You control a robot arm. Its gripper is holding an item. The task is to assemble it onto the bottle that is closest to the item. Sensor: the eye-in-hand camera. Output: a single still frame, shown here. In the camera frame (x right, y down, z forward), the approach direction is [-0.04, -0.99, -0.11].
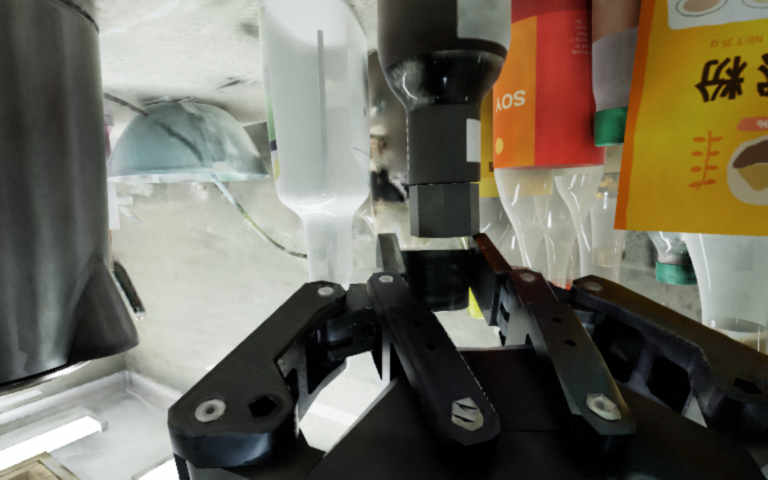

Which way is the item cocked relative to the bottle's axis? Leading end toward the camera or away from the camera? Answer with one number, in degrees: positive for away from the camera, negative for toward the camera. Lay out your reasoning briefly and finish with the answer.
Leading end at [429, 249]
20 mm back along its center line: [430, 297]
If it were straight, that would be at [430, 295]
The difference has a component of 1.5 px toward the camera
At about 0.58 px/mm, that's 1.5 / 0.58 = 2.6 mm
Its tail end leans asin(2.6 / 20) = 7° that way, so its leading end points away from the camera
Answer: 7
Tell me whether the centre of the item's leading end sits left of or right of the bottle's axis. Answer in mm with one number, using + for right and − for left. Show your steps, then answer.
Leading end at [429, 249], bottle at [444, 234]
Gap along the axis ≈ 6.3 mm
Pushed straight on, it lands at [428, 234]
Its miss has a component of 16.2 px left
Scale that way ≈ 2.4 px/mm
Offset = 16.2 / 2.4 = 6.8 mm
Answer: -6.8
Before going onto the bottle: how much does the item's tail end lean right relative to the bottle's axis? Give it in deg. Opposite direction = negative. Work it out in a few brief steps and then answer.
Leading end at [429, 249]
20 mm back along its center line: [430, 297]
If it were straight, that would be at [430, 295]
The difference has a component of 0.3 px left
At about 2.37 px/mm, that's 0.3 / 2.37 = 0.1 mm
Its tail end leans asin(0.1 / 20) = 0° that way
Answer: 0
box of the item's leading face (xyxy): [389, 248, 468, 250]
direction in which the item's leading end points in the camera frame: [-0.02, -1.00, 0.02]
